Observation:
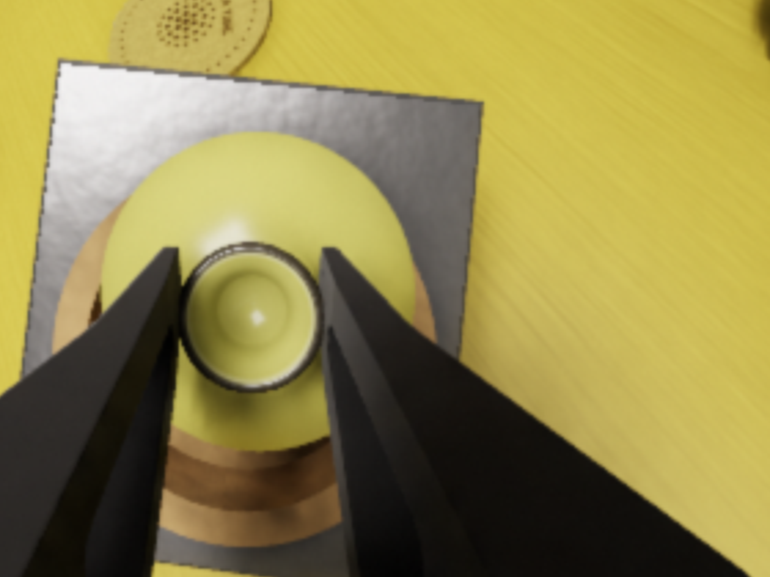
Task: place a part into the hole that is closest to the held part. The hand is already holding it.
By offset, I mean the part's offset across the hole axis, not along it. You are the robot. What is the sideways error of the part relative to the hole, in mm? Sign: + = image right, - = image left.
+3.5 mm

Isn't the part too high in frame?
Yes

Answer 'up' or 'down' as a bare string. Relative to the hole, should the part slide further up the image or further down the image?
down

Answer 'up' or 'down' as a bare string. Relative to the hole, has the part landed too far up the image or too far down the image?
up

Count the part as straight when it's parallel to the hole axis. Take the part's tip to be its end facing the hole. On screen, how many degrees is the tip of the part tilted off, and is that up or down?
1.9°, down

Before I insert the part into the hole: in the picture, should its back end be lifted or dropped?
Dropped

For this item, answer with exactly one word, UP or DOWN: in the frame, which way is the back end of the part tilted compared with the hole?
UP
